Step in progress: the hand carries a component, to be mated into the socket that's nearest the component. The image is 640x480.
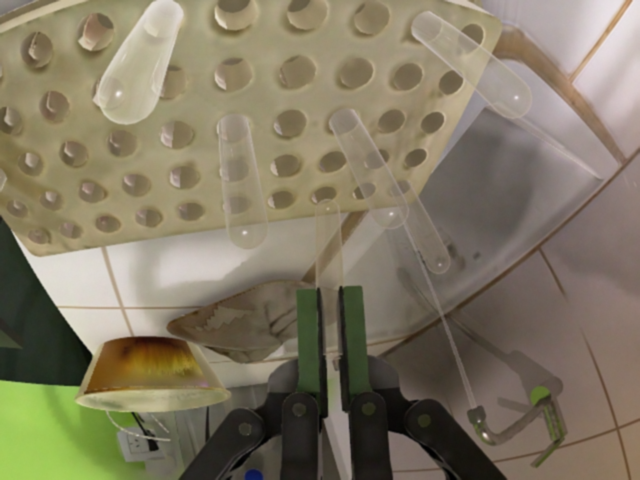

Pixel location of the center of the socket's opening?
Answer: (324, 195)
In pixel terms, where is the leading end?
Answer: (327, 201)
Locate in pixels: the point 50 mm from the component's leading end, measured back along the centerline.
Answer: (330, 302)
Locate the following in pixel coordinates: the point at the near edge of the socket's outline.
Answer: (321, 187)
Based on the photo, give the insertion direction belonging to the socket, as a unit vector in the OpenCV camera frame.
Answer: [-0.25, -0.81, 0.52]
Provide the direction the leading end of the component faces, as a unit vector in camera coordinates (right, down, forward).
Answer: [-0.01, -0.85, 0.52]
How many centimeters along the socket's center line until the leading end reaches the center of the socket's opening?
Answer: 0.40 cm
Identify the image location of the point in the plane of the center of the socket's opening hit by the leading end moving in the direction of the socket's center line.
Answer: (325, 195)
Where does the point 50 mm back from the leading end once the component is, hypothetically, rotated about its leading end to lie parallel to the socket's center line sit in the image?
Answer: (360, 297)
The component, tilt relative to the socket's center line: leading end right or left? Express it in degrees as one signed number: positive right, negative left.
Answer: 14
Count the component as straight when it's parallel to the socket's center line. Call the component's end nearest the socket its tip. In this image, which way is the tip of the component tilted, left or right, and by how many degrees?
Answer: Right, 14 degrees
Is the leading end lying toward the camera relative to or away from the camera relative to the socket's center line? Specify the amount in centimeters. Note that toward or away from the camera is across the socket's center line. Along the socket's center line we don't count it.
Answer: Away, 0.03 cm
